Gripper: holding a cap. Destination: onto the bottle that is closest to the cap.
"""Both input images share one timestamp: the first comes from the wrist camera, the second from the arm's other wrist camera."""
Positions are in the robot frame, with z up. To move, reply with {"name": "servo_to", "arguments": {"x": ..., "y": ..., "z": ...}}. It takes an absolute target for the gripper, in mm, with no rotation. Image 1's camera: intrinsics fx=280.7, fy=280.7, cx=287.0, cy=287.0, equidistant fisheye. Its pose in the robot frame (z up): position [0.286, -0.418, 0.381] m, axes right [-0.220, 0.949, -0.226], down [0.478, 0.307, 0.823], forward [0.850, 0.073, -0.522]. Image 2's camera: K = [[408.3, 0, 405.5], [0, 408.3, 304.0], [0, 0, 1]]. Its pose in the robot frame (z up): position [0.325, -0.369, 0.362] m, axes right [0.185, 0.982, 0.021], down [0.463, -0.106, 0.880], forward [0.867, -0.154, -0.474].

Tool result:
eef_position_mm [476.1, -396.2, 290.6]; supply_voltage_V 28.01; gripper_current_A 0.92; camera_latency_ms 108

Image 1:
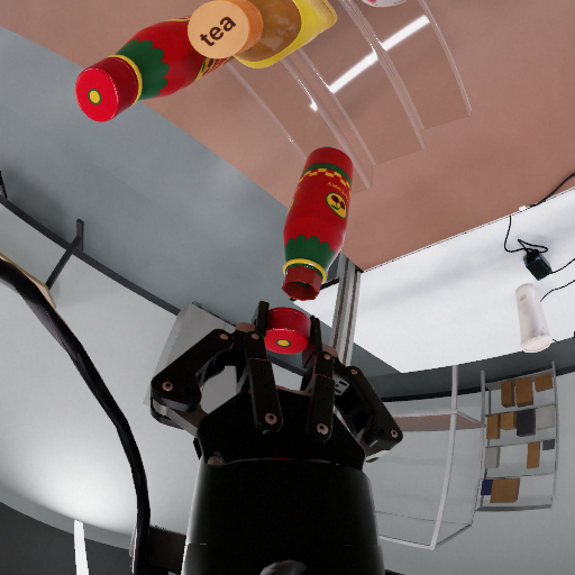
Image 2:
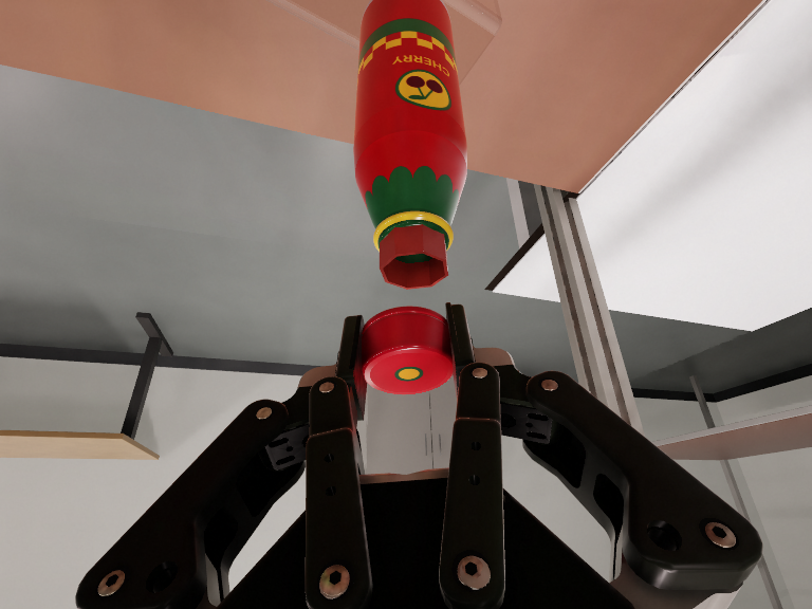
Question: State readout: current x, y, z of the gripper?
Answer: [476.1, -396.2, 290.6]
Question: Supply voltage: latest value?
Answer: 28.01 V
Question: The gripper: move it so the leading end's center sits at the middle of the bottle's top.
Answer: {"name": "servo_to", "arguments": {"x": 475.0, "y": -391.7, "z": 262.7}}
